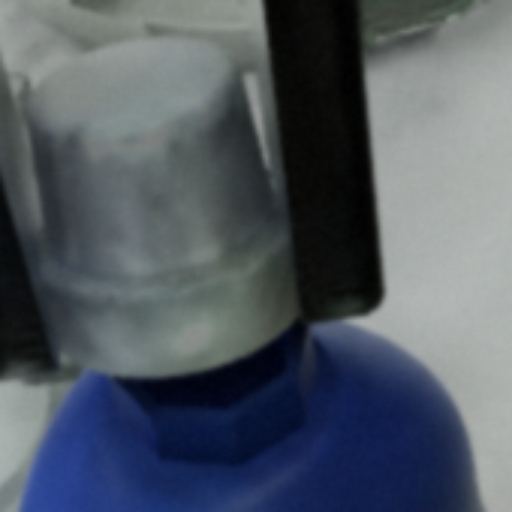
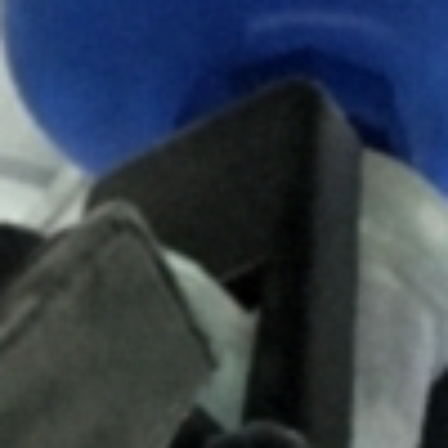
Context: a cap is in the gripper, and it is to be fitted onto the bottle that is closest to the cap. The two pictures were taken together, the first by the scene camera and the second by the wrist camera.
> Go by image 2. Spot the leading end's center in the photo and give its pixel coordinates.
(317, 242)

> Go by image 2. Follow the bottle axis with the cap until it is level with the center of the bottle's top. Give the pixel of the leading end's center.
(312, 206)

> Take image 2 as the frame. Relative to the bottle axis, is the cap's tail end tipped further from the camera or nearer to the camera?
further

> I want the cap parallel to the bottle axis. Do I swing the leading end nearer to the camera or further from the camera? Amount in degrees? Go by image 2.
further, 6°

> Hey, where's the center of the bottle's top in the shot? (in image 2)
(307, 187)

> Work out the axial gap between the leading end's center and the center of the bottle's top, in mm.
4.9 mm

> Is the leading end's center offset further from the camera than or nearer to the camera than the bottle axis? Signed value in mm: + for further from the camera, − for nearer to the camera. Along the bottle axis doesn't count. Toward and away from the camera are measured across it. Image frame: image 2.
2.0

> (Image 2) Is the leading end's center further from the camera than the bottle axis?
yes

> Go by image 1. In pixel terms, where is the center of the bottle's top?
(207, 342)

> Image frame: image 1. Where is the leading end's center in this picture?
(178, 305)

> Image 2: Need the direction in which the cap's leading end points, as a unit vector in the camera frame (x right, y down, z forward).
[0.05, -0.60, 0.80]

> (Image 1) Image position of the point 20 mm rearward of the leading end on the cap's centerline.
(137, 117)

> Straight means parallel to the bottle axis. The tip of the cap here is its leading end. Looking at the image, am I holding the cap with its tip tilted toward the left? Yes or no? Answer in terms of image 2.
No

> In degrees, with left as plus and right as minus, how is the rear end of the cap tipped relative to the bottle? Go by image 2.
+13°

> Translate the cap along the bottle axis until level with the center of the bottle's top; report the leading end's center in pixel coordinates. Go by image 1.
(186, 340)

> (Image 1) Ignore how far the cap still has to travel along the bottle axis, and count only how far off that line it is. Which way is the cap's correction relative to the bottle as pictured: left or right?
Right

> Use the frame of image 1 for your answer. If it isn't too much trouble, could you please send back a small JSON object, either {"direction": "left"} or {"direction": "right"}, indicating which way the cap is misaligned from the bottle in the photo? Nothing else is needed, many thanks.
{"direction": "left"}
